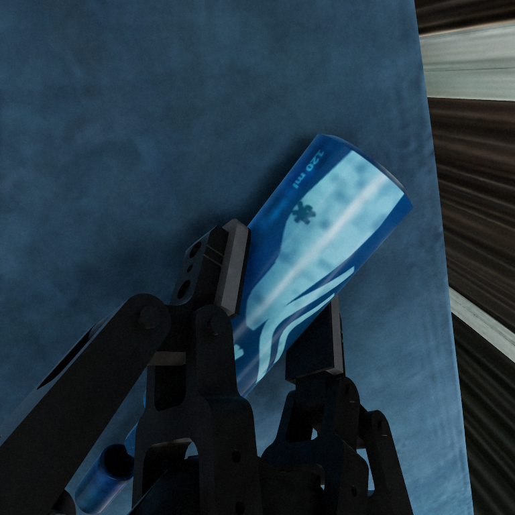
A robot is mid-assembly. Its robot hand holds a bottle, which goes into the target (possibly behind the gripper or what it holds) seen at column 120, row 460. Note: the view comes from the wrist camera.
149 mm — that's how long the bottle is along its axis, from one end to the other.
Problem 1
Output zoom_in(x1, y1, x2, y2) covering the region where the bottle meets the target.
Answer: zoom_in(90, 405, 200, 515)
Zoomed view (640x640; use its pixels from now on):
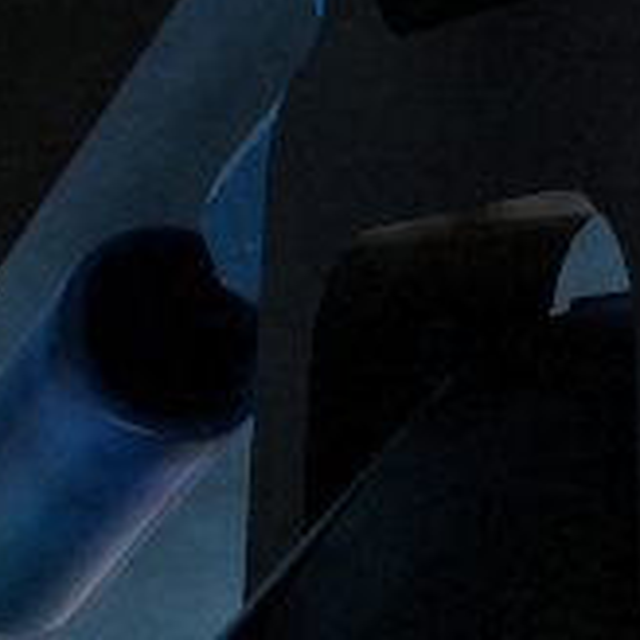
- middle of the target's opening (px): [177, 322]
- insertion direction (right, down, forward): [-0.60, 0.77, 0.21]
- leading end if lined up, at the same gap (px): [272, 202]
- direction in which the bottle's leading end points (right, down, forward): [-0.61, 0.77, 0.20]
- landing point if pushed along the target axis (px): [185, 357]
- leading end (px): [281, 236]

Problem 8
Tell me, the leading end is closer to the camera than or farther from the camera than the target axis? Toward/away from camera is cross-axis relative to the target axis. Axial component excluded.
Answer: closer

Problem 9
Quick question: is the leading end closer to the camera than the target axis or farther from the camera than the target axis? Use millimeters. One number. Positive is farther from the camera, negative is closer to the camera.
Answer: -1.9
